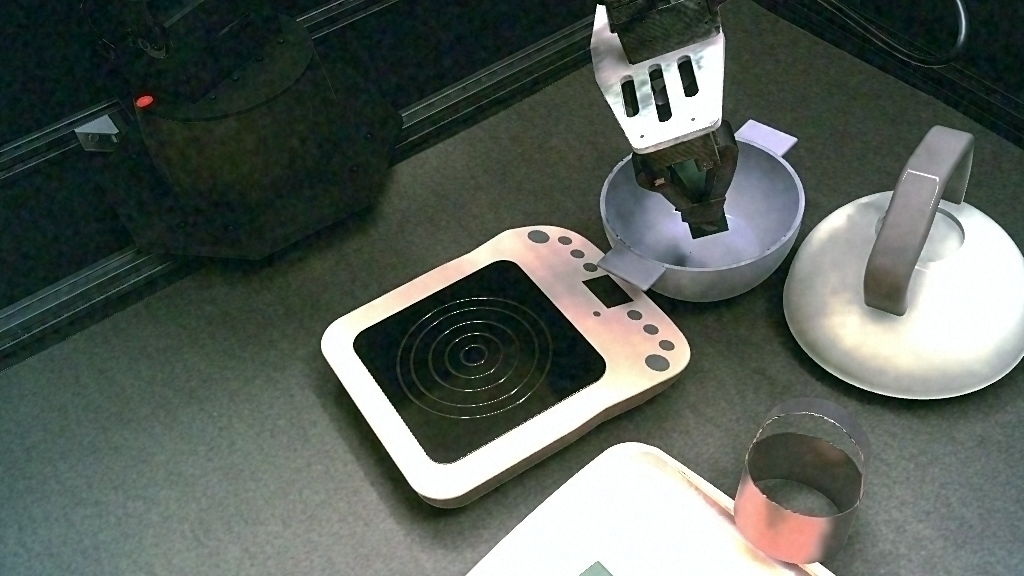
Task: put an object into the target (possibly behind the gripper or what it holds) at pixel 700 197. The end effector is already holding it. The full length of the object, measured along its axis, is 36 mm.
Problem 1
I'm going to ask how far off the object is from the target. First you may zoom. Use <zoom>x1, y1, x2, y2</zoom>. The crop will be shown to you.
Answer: <zoom>540, 80, 900, 440</zoom>
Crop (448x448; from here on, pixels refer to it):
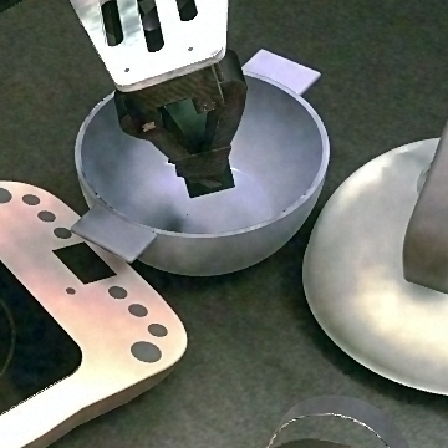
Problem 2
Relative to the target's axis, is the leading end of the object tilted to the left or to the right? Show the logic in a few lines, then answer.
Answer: Leading end at (206, 167)
30 mm back along its center line: (194, 122)
If it were straight, that would be at (206, 120)
The difference has a component of 12.4 px to the left
At about 2.21 px/mm, that's 12.4 / 2.21 = 5.6 mm
Its rear end leans asin(5.6 / 30) = 11° that way, so its leading end points to the right
Answer: right
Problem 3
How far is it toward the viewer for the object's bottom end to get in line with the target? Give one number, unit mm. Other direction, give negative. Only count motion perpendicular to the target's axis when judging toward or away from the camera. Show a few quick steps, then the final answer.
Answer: Leading end at (206, 167), target at (200, 145)
Gap along the axis ≈ 2.7 mm
Pushed straight in, it lands at (206, 172)
Its miss has a component of 26.5 px toward the viewer
Scale that way ≈ 1.43 px/mm
Offset = 26.5 / 1.43 = 18.5 mm
Answer: -18.5
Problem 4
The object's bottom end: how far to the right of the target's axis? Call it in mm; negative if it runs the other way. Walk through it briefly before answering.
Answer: Leading end at (206, 167), target at (200, 145)
Gap along the axis ≈ 2.7 mm
Pushed straight in, it lands at (206, 172)
Its miss has a component of 6.4 px to the right
Scale that way ≈ 2.11 px/mm
Offset = 6.4 / 2.11 = 3.0 mm
Answer: 3.0
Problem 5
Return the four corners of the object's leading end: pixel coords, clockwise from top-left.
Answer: (178, 148), (222, 136), (236, 188), (190, 200)
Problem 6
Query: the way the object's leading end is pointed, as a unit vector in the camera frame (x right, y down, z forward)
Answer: [0.31, 0.64, 0.70]
